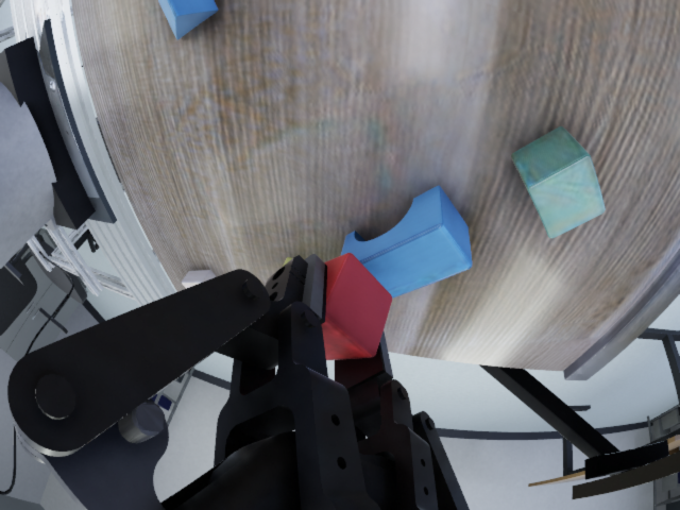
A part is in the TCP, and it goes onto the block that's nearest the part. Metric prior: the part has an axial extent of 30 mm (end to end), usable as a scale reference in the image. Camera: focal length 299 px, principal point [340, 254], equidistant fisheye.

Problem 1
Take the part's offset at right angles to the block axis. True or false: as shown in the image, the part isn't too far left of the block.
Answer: False
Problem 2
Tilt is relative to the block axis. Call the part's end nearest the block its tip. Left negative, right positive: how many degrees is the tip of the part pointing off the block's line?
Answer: 7.0°
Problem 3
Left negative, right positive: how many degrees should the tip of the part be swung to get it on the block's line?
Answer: -7.0°
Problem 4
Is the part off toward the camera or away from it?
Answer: toward
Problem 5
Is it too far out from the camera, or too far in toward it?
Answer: Too far in toward the camera, 2.9 mm.
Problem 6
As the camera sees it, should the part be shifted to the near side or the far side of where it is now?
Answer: the far side
